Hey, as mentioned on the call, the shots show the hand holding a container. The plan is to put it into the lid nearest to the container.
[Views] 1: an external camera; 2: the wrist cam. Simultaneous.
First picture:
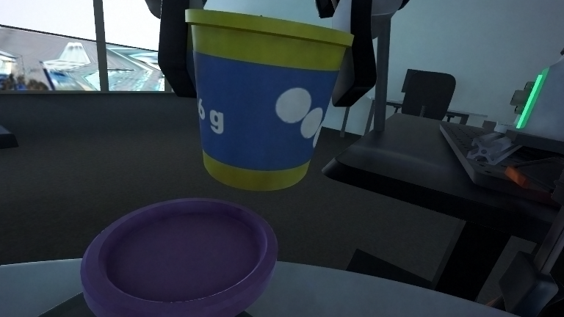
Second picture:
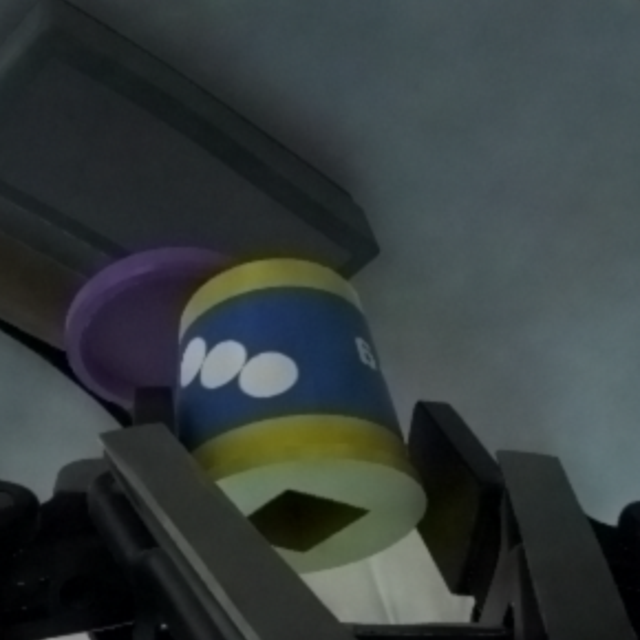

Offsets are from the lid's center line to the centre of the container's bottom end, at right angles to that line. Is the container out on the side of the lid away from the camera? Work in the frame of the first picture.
Yes
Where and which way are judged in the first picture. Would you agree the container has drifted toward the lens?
No
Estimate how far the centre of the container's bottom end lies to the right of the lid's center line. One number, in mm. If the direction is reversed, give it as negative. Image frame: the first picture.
19
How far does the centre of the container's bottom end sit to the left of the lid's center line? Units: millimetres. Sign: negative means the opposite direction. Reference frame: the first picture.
-19
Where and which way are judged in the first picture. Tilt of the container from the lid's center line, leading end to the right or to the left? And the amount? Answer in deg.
Right, 2°
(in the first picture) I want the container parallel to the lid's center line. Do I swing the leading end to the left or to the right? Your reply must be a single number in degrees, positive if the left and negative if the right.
2
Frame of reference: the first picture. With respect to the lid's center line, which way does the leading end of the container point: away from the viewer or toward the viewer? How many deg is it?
Away, 6°
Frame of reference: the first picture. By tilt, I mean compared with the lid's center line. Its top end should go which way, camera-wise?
Away from the camera.
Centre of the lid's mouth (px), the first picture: [192, 237]
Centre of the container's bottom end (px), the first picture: [256, 164]
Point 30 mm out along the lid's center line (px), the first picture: [195, 139]
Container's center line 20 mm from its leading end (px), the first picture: [261, 112]
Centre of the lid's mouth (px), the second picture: [172, 344]
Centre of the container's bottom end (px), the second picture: [270, 318]
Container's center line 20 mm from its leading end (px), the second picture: [280, 397]
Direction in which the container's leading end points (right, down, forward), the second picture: [0.00, -0.83, 0.56]
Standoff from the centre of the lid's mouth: 16 mm
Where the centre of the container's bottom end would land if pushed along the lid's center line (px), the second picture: [259, 268]
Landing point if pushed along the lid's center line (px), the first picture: [252, 201]
